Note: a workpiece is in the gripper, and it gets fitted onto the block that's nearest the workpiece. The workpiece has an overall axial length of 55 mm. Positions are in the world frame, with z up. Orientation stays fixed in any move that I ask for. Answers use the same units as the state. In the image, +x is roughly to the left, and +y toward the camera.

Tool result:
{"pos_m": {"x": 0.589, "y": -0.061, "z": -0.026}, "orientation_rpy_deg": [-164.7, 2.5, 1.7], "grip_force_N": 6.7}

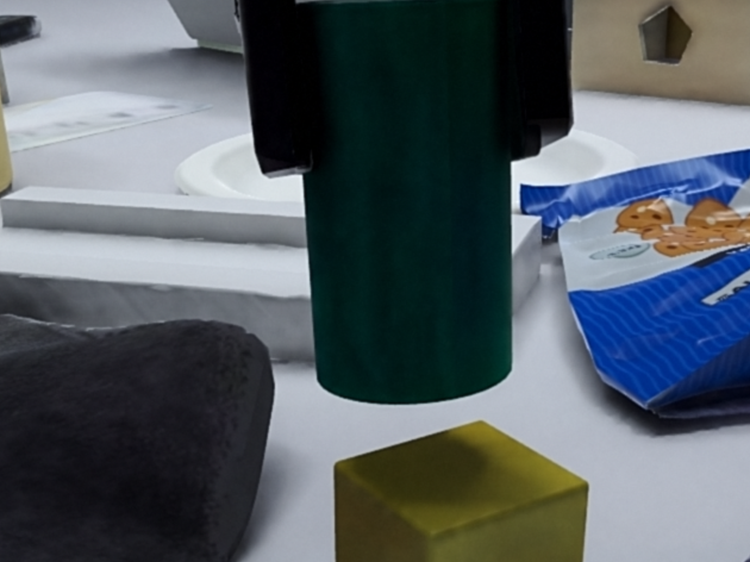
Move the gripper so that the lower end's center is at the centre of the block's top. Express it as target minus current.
{"x": -0.006, "y": 0.007, "z": -0.014}
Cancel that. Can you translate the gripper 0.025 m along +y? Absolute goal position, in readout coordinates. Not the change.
{"x": 0.589, "y": -0.036, "z": -0.026}
